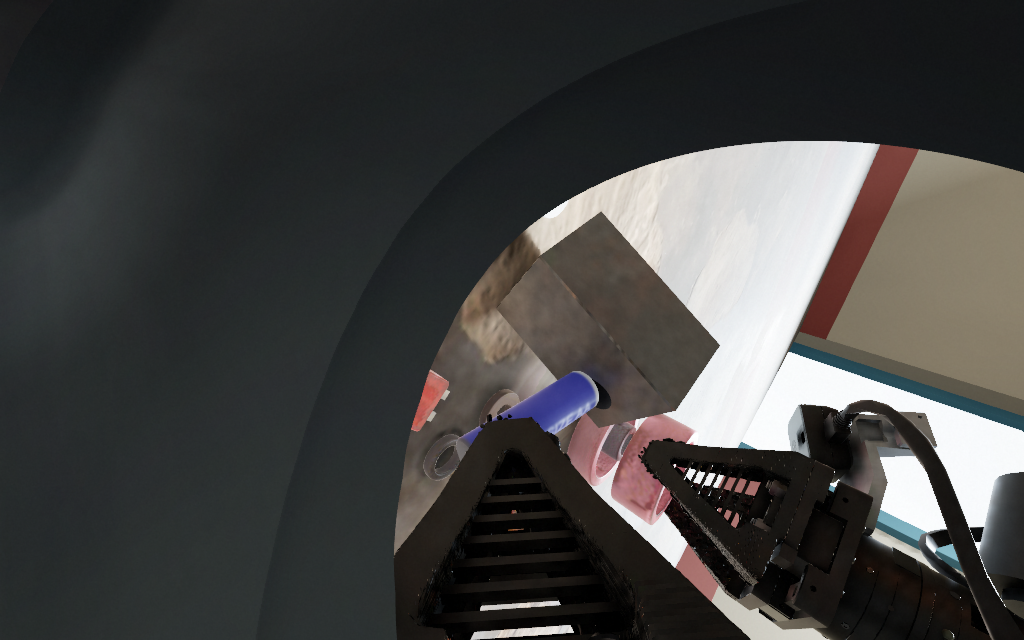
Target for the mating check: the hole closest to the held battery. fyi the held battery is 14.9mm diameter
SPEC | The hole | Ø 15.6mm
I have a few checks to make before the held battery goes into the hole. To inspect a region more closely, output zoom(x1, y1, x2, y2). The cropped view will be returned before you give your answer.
zoom(500, 320, 640, 460)
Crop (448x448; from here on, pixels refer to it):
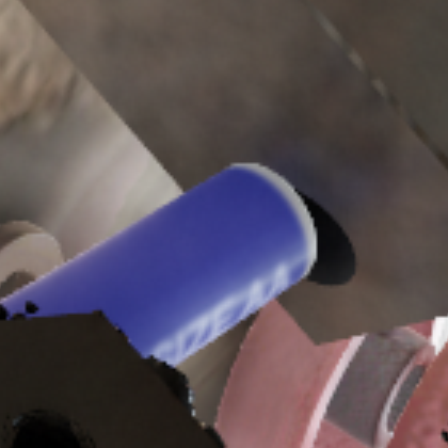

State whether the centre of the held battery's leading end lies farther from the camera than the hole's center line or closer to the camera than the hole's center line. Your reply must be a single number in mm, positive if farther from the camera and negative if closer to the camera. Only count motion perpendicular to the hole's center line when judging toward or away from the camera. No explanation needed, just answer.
-3.9

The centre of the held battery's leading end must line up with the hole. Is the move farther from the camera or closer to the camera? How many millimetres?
farther, 3.9 mm

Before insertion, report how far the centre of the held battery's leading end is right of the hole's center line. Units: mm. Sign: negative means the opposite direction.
-3.4

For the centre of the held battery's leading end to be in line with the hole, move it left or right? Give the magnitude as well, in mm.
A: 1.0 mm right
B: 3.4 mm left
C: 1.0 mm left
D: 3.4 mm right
D

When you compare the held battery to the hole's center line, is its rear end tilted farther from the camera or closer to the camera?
closer

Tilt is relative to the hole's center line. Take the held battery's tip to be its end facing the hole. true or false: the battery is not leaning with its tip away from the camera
false

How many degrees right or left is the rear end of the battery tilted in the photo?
11.7° left.

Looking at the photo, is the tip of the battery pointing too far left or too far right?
It's pointing too far right.
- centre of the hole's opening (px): (298, 234)
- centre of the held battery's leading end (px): (276, 214)
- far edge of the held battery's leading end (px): (252, 240)
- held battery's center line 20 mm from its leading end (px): (153, 292)
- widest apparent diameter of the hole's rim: 135 px
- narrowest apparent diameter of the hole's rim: 69 px
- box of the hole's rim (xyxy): [244, 182, 356, 285]
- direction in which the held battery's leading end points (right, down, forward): [0.77, -0.33, 0.55]
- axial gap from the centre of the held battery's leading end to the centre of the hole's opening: 2.4 mm
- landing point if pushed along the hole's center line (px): (288, 201)
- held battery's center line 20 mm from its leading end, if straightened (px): (172, 330)
